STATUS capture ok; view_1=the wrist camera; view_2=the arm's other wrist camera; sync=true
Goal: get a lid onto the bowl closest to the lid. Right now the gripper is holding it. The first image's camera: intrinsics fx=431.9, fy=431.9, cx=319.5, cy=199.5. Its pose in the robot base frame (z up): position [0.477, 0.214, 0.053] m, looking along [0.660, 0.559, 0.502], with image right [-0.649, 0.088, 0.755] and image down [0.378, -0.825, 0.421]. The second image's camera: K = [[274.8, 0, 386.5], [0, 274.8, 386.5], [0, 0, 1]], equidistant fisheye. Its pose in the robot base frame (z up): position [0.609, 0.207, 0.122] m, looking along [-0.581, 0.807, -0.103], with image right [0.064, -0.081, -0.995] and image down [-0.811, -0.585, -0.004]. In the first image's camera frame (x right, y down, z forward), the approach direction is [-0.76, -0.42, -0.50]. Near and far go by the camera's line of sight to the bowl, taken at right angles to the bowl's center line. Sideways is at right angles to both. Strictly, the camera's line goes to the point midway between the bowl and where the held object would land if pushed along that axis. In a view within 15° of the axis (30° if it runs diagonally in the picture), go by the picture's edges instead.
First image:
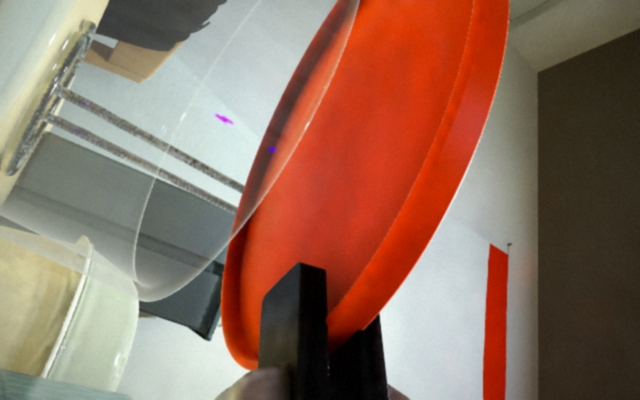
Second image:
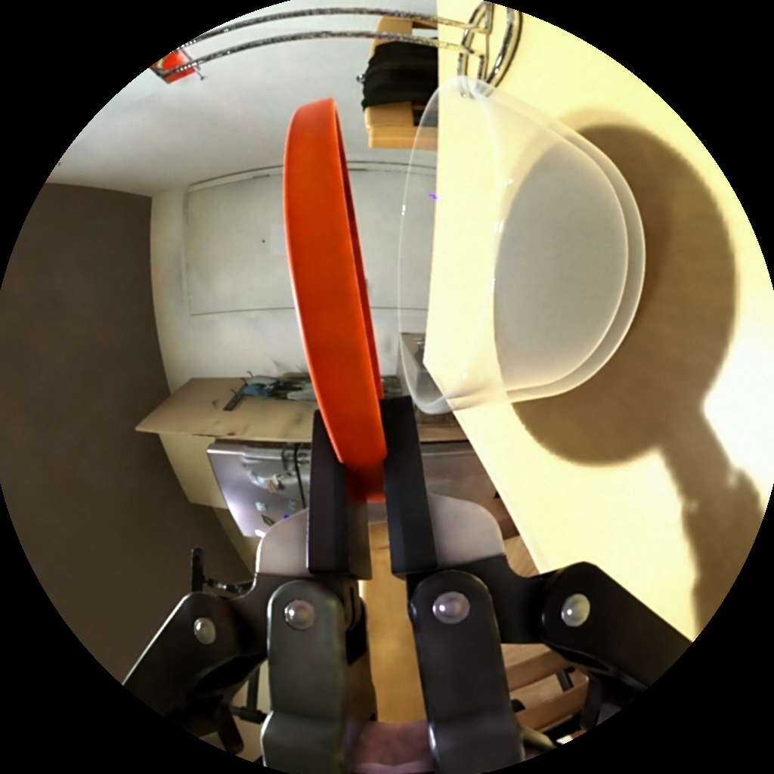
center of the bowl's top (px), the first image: [226, 111]
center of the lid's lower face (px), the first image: [309, 137]
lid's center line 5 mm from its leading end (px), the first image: [320, 143]
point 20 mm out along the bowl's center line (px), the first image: [268, 136]
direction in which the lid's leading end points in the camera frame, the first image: [-0.86, -0.36, -0.36]
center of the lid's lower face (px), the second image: [367, 298]
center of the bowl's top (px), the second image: [421, 241]
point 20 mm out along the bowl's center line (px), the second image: [376, 238]
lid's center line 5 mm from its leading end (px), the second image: [355, 300]
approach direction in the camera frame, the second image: [0.99, 0.00, 0.10]
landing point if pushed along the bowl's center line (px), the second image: [421, 300]
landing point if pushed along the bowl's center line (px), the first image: [255, 103]

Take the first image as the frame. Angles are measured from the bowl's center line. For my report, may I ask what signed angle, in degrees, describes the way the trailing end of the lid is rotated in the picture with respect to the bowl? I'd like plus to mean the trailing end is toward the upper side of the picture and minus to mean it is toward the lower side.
+7°

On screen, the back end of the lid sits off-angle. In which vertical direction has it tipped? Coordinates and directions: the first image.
Up

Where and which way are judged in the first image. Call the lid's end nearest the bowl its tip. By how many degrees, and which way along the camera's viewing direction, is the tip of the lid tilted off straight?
8° away from the camera

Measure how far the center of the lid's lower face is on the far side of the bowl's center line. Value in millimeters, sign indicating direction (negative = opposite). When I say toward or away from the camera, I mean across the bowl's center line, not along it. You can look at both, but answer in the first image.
-27

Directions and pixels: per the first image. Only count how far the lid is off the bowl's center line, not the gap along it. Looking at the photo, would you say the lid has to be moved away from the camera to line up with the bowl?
Yes

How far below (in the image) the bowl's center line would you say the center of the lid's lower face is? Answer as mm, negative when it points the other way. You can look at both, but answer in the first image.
-8

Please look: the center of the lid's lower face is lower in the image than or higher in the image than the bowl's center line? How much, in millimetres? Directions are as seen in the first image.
higher, 8 mm

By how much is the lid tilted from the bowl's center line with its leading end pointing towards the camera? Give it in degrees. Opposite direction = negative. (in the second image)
1

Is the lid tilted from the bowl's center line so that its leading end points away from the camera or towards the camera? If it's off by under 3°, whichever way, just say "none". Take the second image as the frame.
none
